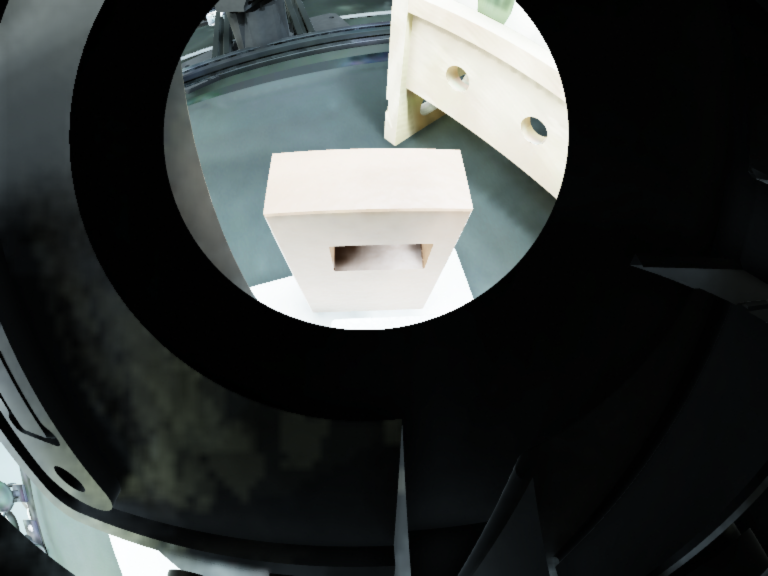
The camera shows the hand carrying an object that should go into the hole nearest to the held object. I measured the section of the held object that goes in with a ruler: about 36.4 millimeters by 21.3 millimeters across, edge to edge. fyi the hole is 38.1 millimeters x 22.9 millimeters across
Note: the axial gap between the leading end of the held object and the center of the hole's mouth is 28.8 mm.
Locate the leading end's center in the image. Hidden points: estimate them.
(385, 328)
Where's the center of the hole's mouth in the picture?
(380, 258)
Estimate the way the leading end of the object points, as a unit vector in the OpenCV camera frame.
[-0.06, -0.88, 0.47]
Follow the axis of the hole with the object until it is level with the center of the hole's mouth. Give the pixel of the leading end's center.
(381, 254)
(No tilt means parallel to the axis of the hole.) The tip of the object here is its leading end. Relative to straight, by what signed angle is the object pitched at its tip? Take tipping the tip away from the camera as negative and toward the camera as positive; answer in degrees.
-8°
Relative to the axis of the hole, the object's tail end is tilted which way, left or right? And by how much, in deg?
Right, 1°
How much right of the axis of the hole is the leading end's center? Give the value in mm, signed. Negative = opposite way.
0
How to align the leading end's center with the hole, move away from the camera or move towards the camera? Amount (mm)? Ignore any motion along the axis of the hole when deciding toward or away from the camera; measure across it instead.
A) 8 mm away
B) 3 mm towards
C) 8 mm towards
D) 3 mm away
D
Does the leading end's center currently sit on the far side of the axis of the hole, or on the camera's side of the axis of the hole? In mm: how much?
Camera's side, 3 mm
